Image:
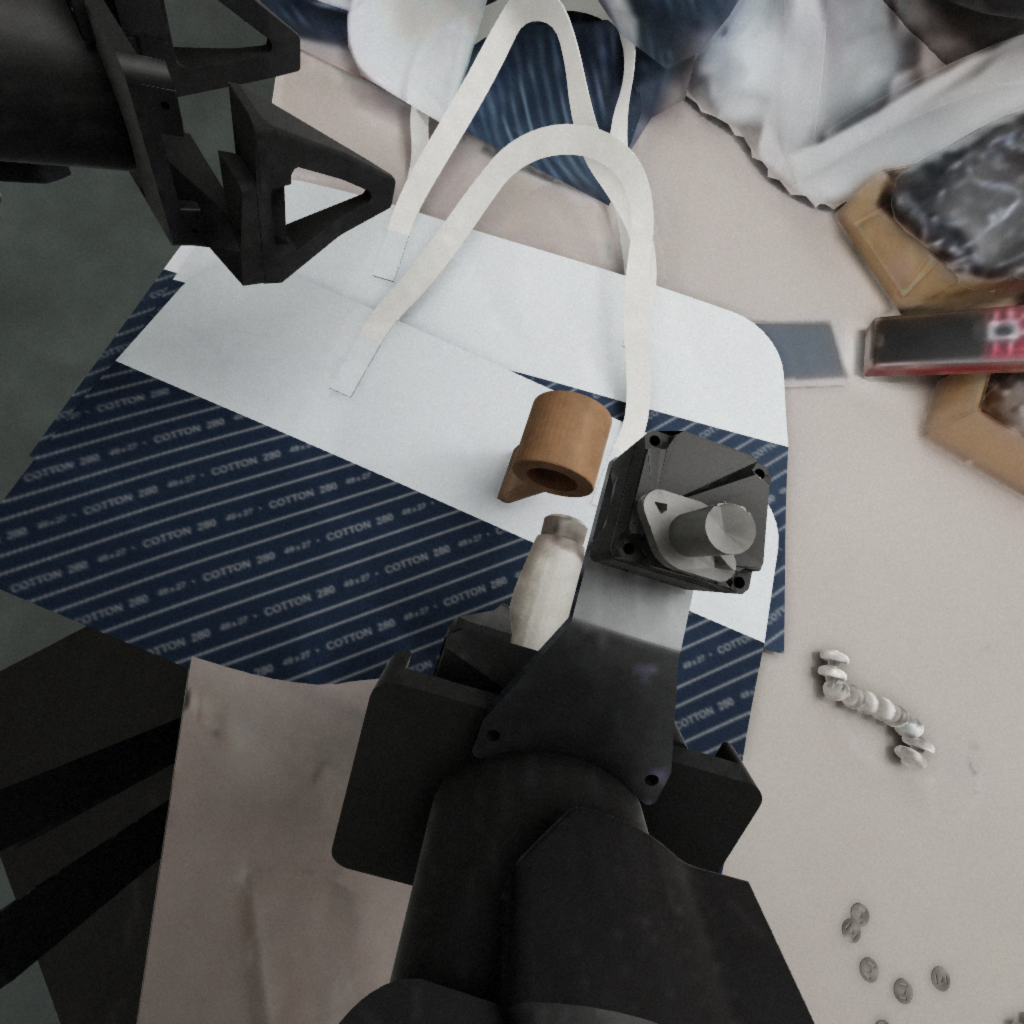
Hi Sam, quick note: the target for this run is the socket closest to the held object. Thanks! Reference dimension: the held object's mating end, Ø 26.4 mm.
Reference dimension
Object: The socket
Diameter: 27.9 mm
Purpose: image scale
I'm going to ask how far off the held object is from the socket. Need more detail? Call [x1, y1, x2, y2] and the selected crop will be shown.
[450, 400, 740, 690]
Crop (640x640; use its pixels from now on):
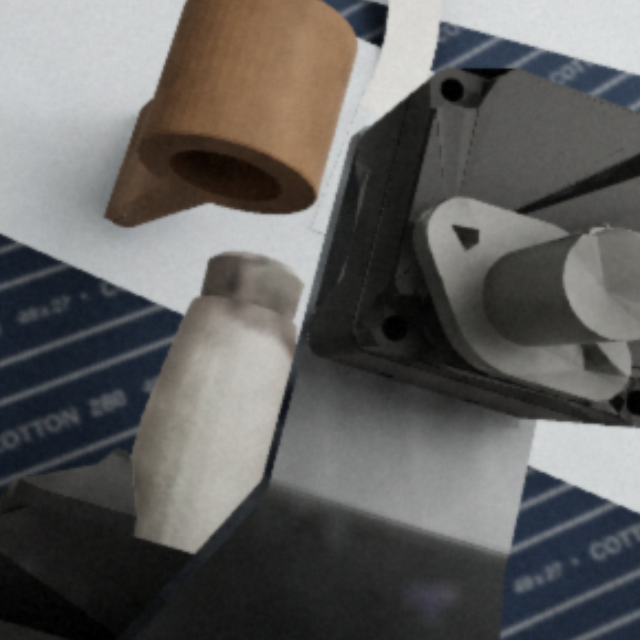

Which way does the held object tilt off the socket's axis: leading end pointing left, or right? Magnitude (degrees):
1° left

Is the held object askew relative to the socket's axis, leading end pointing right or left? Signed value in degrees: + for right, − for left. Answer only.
-1
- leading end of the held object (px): [257, 265]
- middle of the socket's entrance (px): [224, 177]
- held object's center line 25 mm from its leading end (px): [229, 370]
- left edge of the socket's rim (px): [168, 161]
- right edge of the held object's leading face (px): [303, 278]
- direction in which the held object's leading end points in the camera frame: [0.29, -0.92, 0.27]
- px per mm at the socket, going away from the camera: 1.5
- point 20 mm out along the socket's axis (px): [201, 254]
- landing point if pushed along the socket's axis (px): [279, 189]
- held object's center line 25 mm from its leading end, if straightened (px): [227, 370]
